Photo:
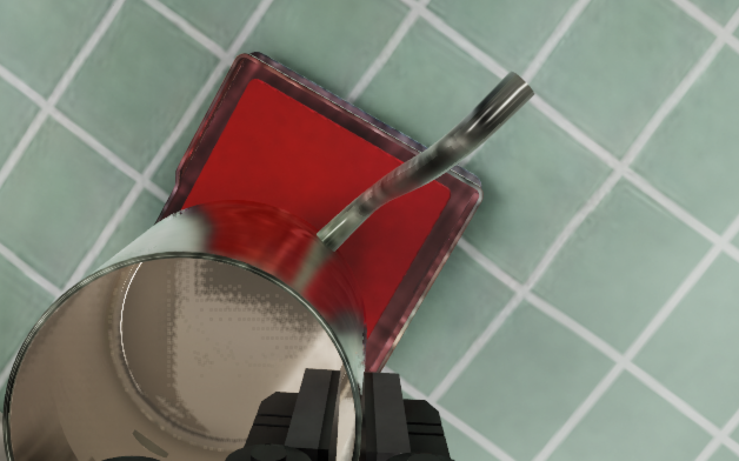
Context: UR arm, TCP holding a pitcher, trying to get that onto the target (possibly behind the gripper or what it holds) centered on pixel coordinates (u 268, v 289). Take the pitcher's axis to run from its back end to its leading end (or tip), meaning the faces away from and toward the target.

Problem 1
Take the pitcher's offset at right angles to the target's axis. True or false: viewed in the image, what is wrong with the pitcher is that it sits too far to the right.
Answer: False

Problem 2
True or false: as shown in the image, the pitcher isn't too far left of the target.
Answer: False

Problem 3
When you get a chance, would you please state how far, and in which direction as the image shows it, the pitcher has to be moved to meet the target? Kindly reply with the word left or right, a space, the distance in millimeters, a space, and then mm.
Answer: right 2.7 mm

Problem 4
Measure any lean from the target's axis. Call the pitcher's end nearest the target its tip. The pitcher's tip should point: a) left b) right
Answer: b

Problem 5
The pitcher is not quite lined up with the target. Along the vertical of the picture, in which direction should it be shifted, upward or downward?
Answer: Upward
